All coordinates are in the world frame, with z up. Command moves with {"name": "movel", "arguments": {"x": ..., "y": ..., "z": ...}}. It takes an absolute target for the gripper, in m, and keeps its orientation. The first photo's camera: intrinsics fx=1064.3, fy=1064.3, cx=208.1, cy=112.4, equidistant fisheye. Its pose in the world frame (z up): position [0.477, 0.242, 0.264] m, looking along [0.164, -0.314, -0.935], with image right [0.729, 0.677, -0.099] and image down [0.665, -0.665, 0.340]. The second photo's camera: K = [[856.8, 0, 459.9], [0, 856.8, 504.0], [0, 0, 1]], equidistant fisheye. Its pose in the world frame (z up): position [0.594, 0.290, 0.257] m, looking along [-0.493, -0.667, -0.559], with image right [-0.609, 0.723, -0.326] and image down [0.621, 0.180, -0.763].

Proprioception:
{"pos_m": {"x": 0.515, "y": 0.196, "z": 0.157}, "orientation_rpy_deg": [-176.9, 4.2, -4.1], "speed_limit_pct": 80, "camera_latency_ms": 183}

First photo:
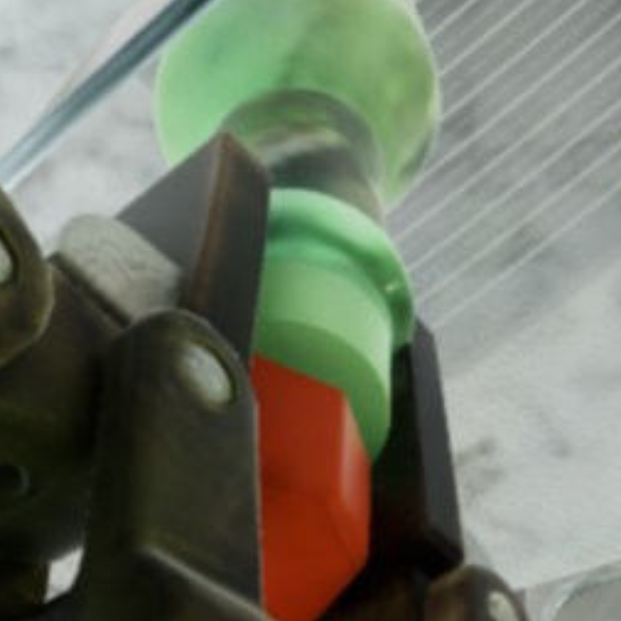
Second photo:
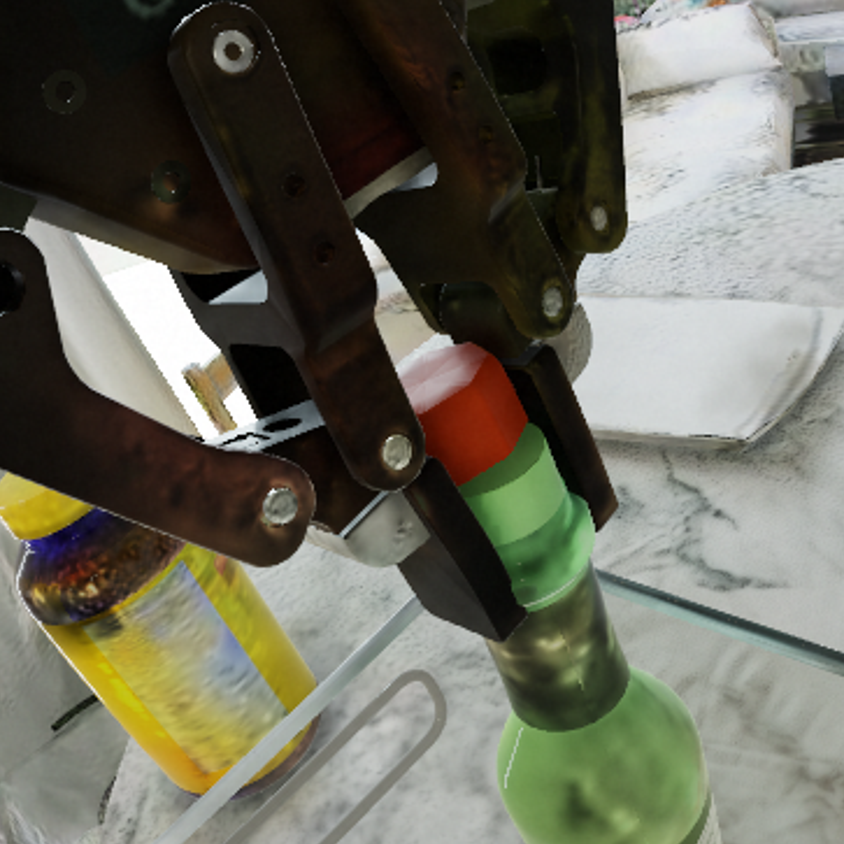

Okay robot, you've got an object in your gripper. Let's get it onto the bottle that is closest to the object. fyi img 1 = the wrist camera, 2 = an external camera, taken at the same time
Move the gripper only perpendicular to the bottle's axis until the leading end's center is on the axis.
{"name": "movel", "arguments": {"x": 0.515, "y": 0.200, "z": 0.157}}
